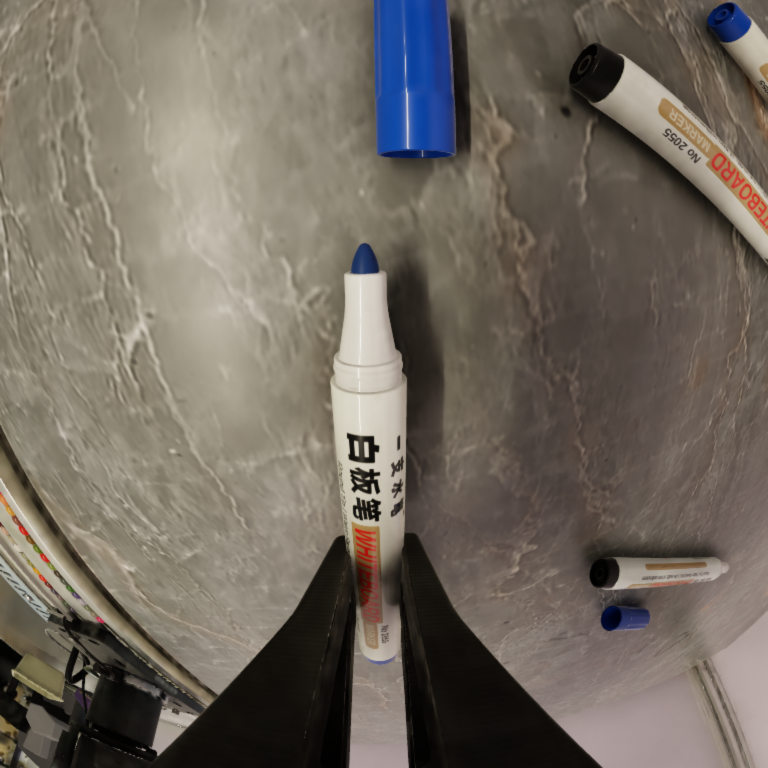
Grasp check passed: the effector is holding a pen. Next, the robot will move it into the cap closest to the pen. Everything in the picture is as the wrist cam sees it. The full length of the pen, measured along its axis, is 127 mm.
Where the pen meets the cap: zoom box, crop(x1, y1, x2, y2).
crop(200, 100, 510, 410)
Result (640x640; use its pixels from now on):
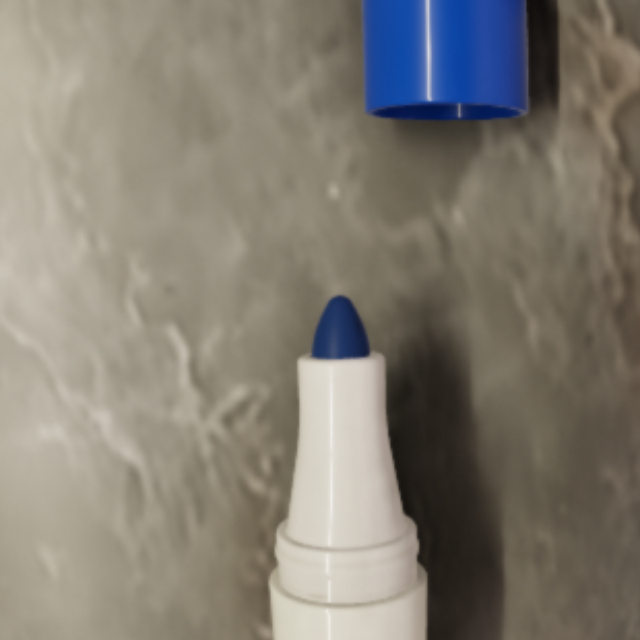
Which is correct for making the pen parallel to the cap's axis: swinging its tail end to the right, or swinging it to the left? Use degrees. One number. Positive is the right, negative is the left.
1
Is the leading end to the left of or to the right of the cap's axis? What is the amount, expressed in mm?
Left, 9 mm
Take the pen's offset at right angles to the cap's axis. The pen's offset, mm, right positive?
-9 mm
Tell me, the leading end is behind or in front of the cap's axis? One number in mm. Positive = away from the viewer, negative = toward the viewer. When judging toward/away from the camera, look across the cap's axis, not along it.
-9
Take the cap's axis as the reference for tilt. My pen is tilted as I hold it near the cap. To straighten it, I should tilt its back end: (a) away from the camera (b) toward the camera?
a
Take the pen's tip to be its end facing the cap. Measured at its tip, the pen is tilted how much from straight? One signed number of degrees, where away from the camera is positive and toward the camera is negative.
+4°
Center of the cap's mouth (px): (446, 112)
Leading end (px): (339, 295)
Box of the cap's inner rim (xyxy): [376, 104, 518, 119]
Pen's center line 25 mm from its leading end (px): (348, 587)
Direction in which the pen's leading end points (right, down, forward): [-0.01, -0.91, -0.41]
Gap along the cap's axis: 15 mm
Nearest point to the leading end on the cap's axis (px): (449, 281)
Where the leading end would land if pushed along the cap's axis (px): (332, 101)
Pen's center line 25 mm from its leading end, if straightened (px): (351, 579)
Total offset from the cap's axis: 13 mm
